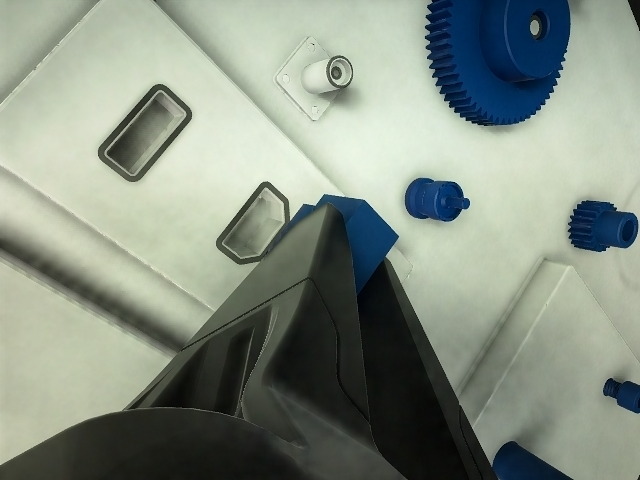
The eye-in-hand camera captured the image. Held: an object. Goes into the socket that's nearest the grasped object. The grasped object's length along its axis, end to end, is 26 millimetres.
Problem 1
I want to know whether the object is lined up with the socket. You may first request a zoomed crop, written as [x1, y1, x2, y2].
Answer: [200, 130, 360, 290]
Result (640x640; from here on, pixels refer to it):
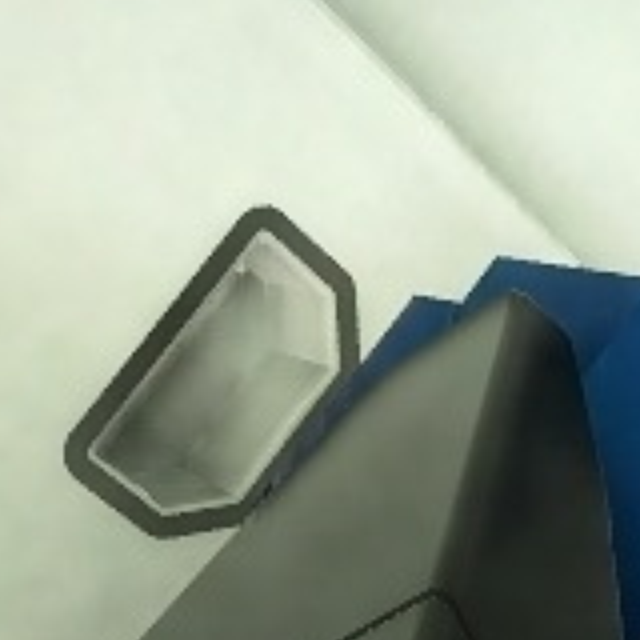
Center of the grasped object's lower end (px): (378, 438)
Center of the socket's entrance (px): (233, 388)
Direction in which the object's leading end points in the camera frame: [-0.49, -0.15, 0.86]

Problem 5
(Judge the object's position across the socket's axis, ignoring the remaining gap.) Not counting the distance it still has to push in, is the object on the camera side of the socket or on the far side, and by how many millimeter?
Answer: On the far side, 2 mm.

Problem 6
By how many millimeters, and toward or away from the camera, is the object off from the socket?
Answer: 2 mm away from the camera.
